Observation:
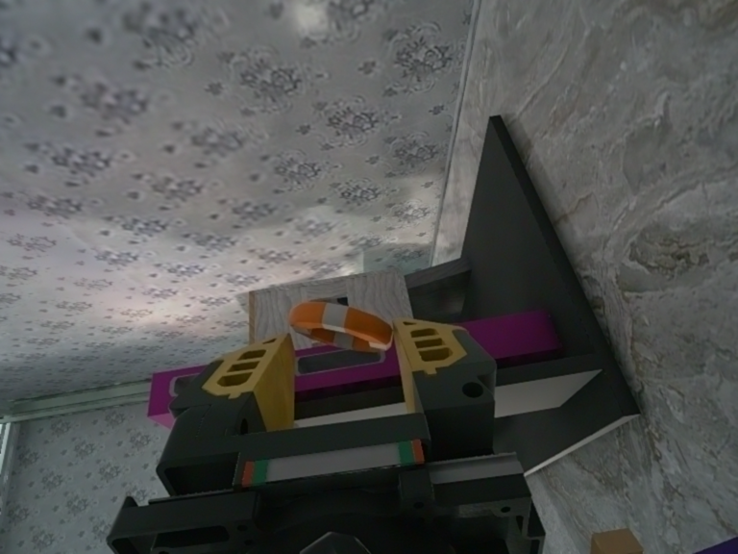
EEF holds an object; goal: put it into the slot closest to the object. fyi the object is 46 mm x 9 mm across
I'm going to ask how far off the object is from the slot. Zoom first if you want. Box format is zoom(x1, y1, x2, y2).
zoom(240, 260, 430, 450)
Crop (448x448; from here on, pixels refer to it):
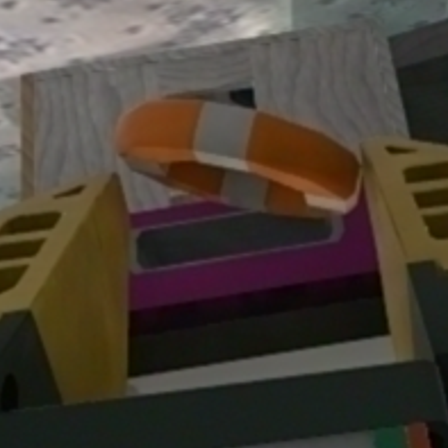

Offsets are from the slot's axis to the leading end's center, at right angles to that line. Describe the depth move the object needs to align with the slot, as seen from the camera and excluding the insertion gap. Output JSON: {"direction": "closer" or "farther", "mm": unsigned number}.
{"direction": "farther", "mm": 4.6}

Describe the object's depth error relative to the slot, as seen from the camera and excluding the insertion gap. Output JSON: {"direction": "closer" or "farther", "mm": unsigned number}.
{"direction": "closer", "mm": 4.6}

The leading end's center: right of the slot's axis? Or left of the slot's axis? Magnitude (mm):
6.6 mm right

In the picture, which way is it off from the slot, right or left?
right

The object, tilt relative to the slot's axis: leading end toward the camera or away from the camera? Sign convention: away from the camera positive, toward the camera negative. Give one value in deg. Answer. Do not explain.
11

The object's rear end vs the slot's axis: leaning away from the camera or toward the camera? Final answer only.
Toward

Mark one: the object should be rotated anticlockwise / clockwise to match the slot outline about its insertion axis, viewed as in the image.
anticlockwise

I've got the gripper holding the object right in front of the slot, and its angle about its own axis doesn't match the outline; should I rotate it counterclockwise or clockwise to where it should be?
Rotate it 21° counterclockwise.

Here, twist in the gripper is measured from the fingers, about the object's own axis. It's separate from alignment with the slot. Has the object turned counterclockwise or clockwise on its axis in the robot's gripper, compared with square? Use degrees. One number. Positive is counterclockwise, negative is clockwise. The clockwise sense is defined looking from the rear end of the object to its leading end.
-19

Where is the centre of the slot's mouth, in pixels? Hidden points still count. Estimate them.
[234, 235]

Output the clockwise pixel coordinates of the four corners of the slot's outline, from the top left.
[134, 231], [328, 199], [334, 238], [137, 271]

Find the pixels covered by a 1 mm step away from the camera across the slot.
3.9

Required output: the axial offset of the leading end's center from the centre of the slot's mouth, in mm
32.0

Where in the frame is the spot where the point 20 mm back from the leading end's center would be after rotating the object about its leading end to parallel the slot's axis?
[239, 147]

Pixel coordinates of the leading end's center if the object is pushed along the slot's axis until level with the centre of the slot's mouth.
[266, 244]
